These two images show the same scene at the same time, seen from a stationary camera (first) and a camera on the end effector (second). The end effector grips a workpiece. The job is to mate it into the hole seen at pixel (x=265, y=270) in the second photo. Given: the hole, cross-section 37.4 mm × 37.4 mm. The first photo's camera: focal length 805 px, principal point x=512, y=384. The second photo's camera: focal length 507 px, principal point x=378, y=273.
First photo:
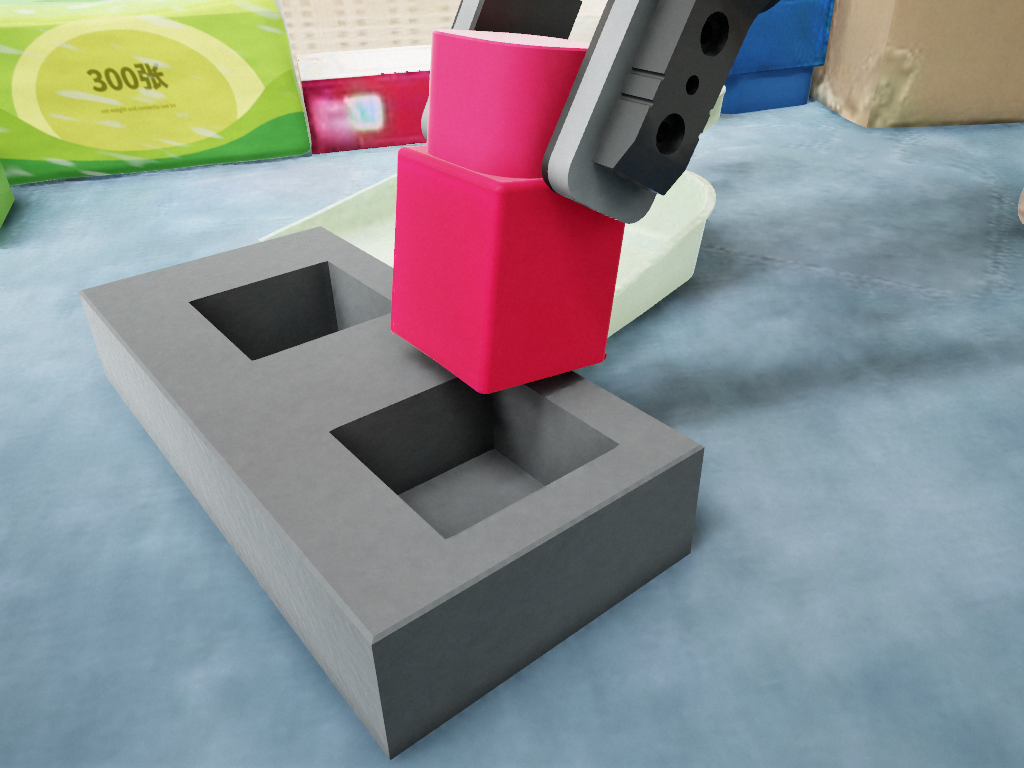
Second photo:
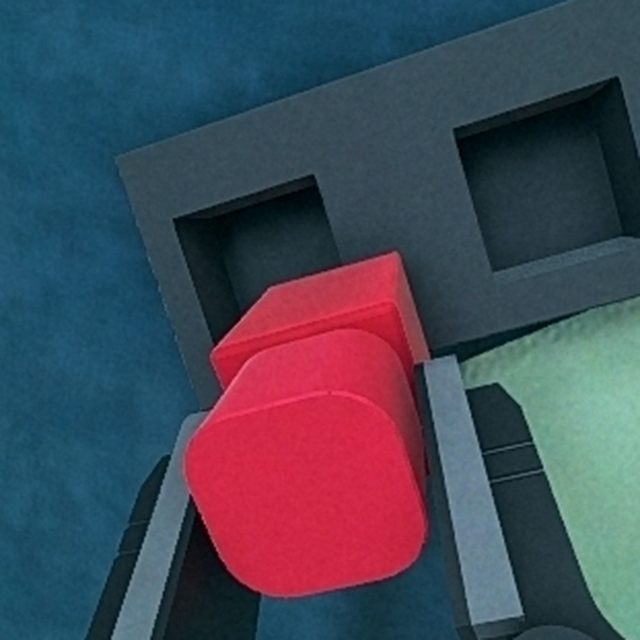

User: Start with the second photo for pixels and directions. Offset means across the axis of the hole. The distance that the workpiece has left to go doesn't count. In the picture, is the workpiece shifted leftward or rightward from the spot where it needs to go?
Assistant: It's shifted rightward.
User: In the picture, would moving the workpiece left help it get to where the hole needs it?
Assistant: Yes
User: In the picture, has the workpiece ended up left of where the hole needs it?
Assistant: No
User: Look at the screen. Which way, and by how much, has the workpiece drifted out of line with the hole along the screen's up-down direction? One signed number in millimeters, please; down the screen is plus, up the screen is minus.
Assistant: +13.6 mm
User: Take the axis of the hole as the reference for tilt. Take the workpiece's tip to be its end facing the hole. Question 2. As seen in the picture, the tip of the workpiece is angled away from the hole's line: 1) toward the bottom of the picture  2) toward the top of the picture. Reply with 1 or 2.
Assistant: 2
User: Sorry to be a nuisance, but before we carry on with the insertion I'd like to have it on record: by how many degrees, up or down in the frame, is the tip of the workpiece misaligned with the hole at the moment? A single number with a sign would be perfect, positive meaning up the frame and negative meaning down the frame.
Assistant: +8°
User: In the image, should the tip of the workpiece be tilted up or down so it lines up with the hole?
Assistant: down
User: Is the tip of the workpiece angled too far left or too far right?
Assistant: Too far left
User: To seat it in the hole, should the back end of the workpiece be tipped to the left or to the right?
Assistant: left
